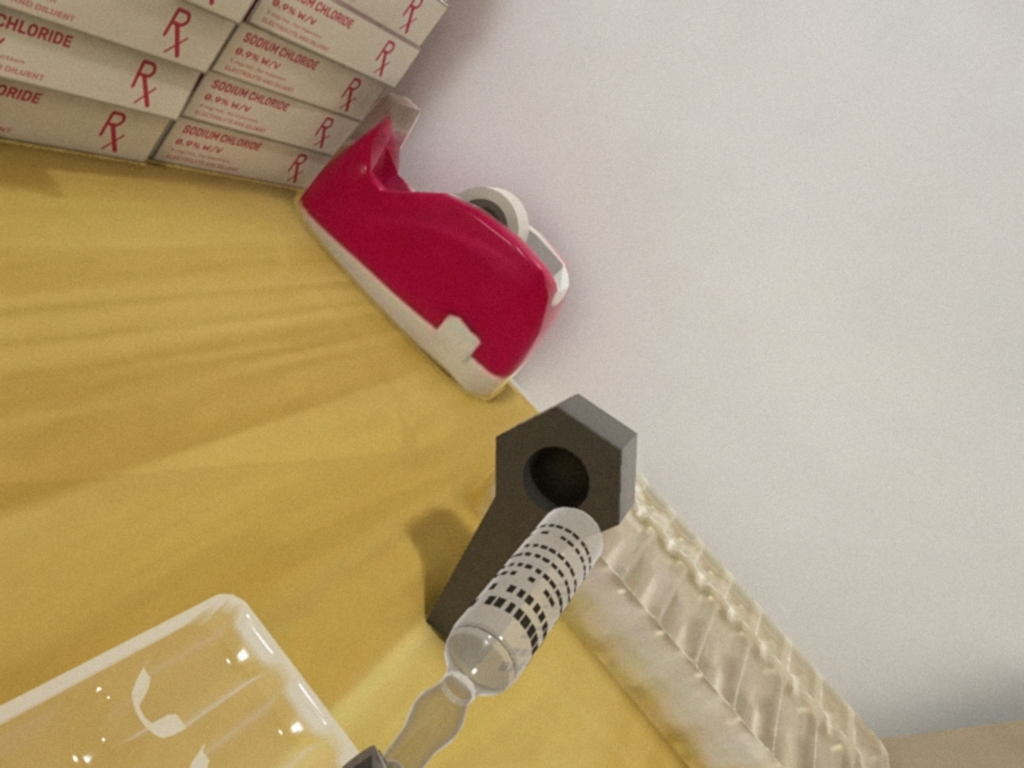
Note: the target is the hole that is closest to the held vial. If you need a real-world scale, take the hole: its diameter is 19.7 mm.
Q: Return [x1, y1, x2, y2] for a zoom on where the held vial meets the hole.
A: [430, 418, 780, 768]
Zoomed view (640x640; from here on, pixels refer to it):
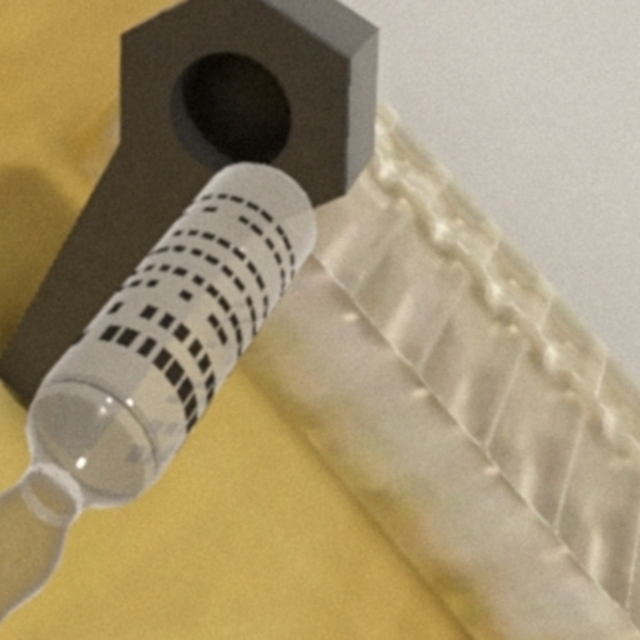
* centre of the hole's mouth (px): (229, 114)
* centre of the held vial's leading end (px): (264, 211)
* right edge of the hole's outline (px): (291, 120)
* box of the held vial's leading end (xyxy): [210, 158, 319, 262]
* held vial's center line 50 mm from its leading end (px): (100, 428)
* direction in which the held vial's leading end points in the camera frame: [0.46, -0.36, 0.81]
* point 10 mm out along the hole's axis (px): (208, 132)
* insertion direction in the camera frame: [0.36, -0.15, 0.92]
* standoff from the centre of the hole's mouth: 7.9 mm
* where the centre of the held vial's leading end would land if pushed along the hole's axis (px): (278, 193)
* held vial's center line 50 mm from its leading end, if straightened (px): (142, 357)
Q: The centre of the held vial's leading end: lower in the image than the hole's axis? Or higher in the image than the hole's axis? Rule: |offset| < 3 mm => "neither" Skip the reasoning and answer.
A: lower
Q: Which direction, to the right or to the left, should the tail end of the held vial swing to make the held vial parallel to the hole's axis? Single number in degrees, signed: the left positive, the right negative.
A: -6.8
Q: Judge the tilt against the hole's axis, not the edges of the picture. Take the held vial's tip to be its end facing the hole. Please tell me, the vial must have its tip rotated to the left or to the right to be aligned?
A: To the left.
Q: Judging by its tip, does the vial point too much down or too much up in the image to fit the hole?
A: up
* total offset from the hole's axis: 14.3 mm
